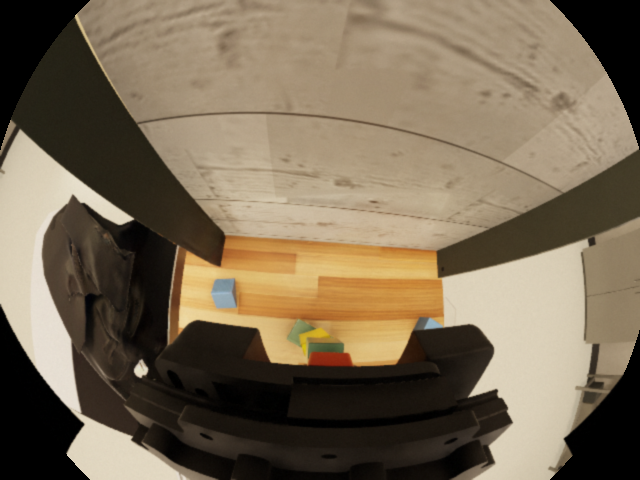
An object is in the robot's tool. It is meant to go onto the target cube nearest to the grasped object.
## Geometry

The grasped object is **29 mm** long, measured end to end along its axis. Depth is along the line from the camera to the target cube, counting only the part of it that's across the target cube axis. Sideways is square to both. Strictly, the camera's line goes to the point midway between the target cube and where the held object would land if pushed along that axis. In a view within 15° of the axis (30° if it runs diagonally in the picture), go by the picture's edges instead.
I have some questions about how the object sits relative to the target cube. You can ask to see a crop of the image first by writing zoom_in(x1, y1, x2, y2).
zoom_in(270, 310, 370, 410)
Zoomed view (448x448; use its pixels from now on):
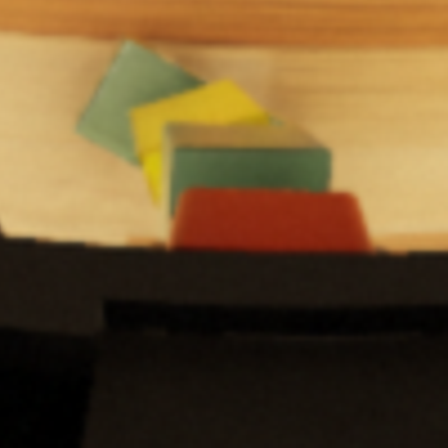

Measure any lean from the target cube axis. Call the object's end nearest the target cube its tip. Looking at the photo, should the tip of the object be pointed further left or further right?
It should be pointed further left.

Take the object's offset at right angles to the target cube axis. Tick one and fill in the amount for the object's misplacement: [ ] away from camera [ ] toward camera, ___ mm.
Away from camera, 3 mm

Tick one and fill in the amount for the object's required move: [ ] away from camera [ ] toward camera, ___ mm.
Toward camera, 3 mm
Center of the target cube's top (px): (250,225)
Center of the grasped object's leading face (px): (266,269)
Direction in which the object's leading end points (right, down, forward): [0.04, 0.18, 0.98]
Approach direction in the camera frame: [-0.12, 0.26, 0.96]
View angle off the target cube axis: 17 deg

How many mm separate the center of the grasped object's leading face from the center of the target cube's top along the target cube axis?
Can't tell exactly at this size: probably 15 to 35 mm. A closer look would settle it.
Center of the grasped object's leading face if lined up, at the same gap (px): (265,252)
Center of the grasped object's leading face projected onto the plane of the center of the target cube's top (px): (250,241)
